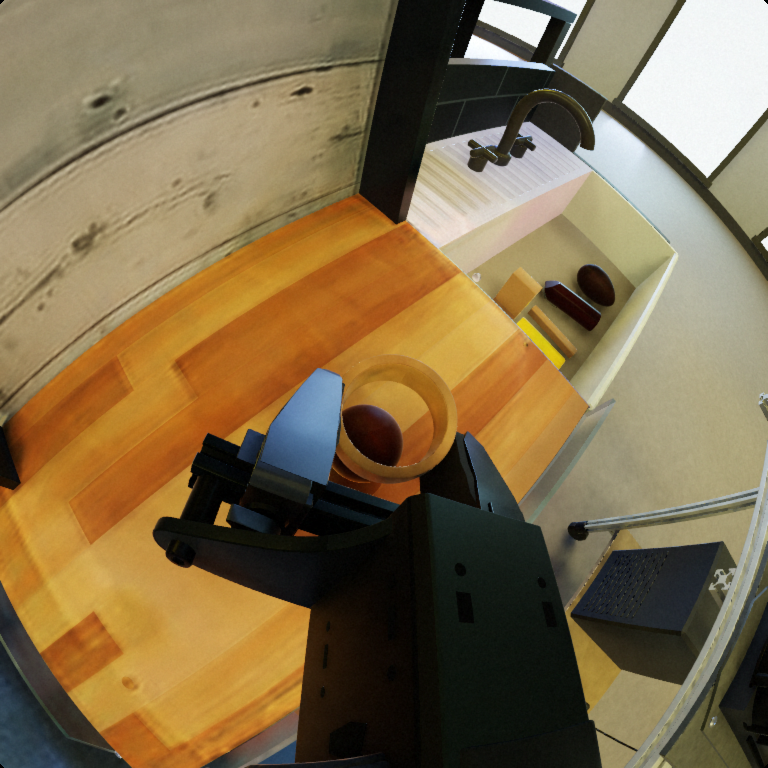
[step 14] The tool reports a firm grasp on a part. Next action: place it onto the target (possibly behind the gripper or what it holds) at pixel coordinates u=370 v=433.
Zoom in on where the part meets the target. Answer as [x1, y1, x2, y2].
[280, 310, 460, 490]
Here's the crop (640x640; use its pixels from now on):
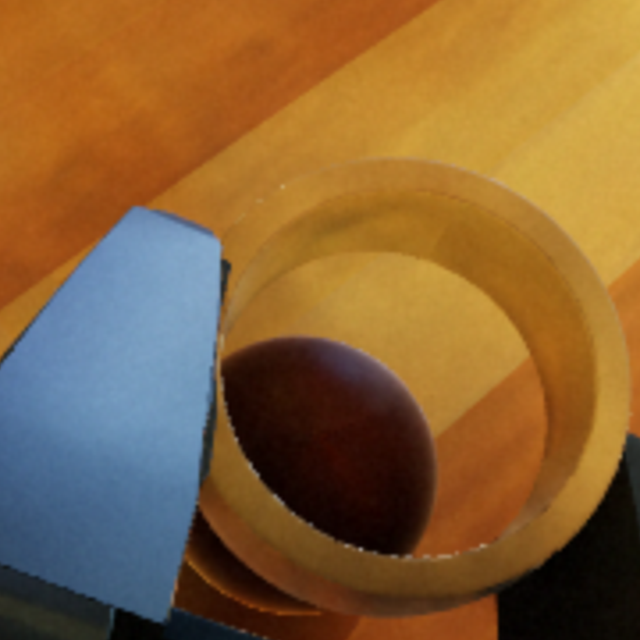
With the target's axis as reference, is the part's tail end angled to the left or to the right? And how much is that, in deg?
0°
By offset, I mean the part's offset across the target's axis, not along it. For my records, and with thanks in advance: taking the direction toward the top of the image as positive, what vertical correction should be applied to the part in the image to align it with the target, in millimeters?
-2 mm
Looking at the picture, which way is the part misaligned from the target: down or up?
Up
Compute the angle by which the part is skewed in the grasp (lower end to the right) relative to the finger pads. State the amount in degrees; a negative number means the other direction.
13
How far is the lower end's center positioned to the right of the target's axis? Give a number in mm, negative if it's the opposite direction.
6
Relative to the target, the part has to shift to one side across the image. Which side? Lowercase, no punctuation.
left
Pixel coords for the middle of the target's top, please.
(320, 438)
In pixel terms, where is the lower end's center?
(381, 411)
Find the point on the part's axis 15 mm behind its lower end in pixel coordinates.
(412, 367)
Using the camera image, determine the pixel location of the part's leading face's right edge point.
(579, 419)
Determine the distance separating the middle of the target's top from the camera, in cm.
13.1 cm
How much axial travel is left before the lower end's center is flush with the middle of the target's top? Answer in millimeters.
3 mm
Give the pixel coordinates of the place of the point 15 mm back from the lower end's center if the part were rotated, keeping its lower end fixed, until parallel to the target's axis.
(414, 364)
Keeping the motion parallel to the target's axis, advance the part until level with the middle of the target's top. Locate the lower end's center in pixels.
(375, 419)
